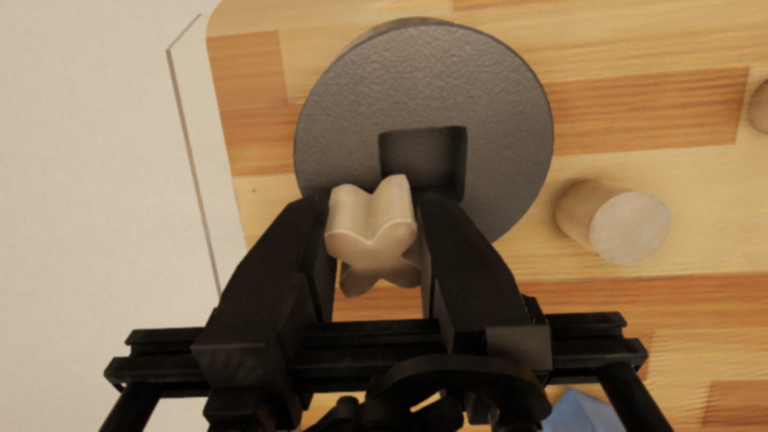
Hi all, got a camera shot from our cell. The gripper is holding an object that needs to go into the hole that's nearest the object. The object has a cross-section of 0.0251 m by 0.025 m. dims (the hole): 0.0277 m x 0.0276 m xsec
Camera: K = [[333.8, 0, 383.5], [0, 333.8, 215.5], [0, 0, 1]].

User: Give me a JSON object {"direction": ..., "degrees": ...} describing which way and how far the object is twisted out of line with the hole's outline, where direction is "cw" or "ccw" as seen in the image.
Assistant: {"direction": "ccw", "degrees": 8}
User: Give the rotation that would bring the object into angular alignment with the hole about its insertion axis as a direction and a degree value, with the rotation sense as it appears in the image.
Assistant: clockwise 8 deg
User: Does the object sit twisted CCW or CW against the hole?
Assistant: It sits twisted 8° CCW.
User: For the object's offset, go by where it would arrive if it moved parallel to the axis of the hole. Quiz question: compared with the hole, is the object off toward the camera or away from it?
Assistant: Away from it
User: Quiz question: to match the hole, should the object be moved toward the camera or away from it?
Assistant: Toward it
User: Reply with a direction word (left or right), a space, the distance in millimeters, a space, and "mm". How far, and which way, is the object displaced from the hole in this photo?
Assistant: left 16.7 mm
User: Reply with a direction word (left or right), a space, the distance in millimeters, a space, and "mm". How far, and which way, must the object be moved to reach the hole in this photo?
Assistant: right 16.7 mm
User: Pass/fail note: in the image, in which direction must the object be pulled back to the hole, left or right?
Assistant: Right
